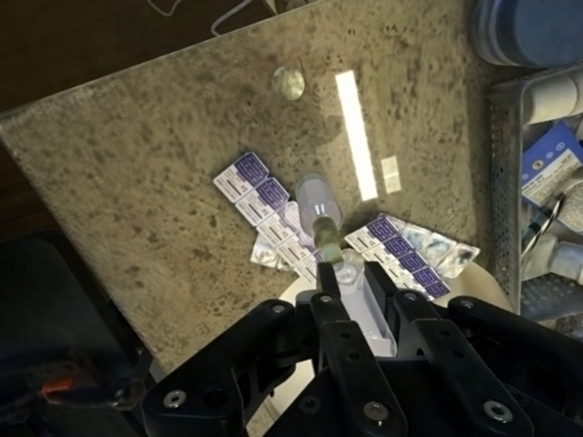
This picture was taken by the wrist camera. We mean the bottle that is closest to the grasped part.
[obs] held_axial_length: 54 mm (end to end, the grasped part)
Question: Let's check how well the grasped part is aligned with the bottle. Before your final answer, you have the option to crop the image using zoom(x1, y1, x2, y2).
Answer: zoom(270, 210, 410, 350)
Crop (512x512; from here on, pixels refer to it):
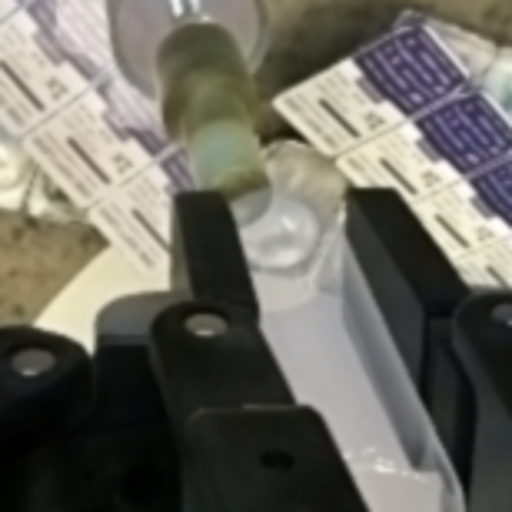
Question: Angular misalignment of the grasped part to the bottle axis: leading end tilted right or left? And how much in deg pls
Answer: Left, 2°
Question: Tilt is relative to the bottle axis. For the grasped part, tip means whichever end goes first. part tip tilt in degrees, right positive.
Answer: -2
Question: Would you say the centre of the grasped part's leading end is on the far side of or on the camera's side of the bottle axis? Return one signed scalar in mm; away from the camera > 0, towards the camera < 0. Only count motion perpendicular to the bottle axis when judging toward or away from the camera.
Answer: -2
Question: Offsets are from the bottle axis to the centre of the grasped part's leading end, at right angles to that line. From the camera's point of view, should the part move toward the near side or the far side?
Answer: Toward the far side.
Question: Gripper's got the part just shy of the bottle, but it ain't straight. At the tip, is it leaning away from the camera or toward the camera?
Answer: Away
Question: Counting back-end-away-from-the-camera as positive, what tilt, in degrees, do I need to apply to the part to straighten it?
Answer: 5 degrees
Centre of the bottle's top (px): (237, 200)
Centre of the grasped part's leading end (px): (272, 250)
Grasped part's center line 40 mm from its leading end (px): (339, 434)
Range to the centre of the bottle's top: 19.2 cm
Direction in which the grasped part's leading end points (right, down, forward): [-0.04, -0.35, 0.94]
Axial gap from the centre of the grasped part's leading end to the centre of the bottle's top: 17 mm
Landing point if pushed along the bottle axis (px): (252, 185)
